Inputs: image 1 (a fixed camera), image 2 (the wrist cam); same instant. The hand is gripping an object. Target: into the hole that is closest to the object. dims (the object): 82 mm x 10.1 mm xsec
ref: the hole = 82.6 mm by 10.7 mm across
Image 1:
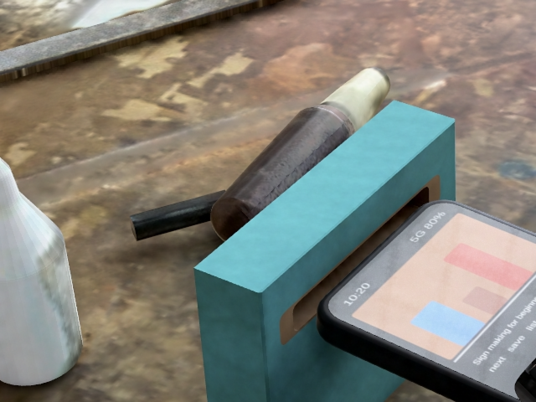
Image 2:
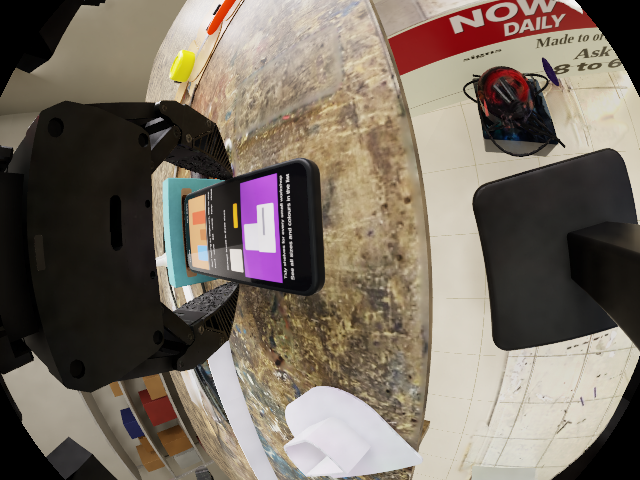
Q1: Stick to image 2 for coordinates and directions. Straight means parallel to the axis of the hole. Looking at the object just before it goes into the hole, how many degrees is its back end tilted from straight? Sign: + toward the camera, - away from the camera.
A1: -5°

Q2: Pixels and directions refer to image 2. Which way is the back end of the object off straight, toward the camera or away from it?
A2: Away from the camera, by 5°.

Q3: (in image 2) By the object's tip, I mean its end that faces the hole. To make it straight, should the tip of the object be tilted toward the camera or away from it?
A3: The tip should be tilted 5° away from the camera.
